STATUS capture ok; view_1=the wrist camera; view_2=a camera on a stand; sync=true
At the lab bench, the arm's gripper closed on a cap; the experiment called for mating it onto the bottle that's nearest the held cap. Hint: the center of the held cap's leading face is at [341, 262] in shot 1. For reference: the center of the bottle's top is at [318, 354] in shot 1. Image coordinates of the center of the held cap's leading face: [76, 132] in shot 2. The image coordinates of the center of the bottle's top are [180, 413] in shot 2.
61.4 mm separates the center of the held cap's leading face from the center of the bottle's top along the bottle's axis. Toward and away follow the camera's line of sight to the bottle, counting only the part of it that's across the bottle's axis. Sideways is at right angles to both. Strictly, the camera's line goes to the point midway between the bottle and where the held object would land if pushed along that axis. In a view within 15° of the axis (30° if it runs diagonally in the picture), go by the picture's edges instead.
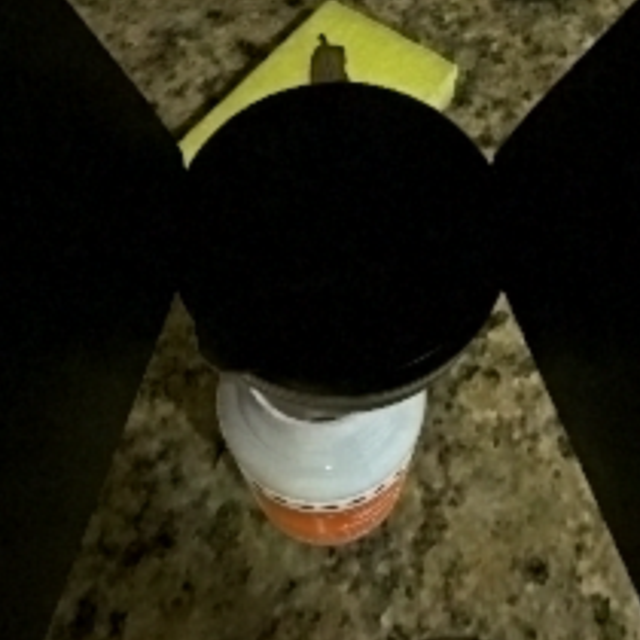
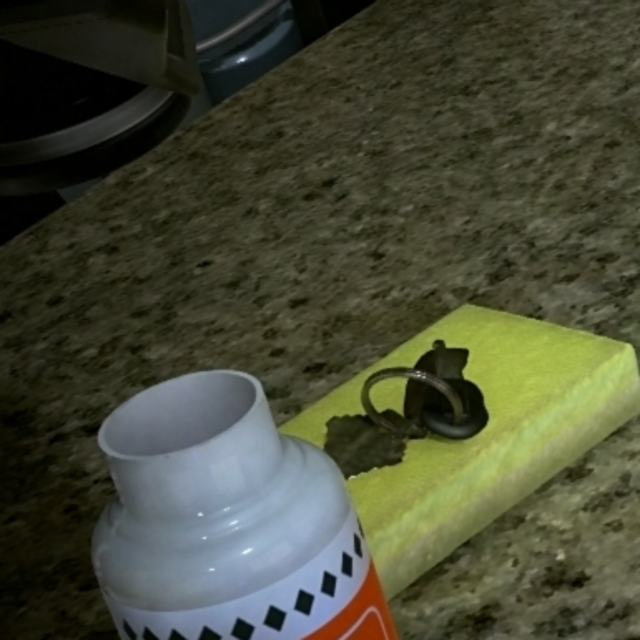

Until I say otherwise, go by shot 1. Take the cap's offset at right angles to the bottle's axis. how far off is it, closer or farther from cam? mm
closer, 10.8 mm

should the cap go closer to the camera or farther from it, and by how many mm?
farther from the camera, 10.8 mm

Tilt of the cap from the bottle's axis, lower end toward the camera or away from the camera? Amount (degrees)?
Away, 6 deg

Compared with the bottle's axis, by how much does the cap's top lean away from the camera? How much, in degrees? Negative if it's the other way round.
-6

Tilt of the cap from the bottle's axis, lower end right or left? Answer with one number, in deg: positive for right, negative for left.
0

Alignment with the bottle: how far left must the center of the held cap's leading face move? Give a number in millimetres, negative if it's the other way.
4.5

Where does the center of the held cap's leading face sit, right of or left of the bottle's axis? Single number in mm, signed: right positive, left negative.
4.5

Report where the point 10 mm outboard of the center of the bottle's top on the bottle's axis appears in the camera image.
[317, 336]

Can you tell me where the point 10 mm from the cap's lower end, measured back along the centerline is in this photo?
[341, 232]

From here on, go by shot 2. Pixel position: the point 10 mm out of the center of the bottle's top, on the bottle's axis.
[163, 367]

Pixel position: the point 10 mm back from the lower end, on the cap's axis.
[54, 80]

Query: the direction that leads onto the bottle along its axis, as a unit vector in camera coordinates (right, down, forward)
[0.20, 0.86, 0.47]

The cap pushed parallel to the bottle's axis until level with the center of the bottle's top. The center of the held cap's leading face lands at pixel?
[189, 439]

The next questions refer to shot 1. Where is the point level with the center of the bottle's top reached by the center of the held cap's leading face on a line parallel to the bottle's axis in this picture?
[343, 402]

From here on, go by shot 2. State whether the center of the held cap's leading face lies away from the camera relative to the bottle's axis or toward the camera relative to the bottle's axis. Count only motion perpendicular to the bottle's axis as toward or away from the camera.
Toward

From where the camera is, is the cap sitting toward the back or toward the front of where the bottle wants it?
front
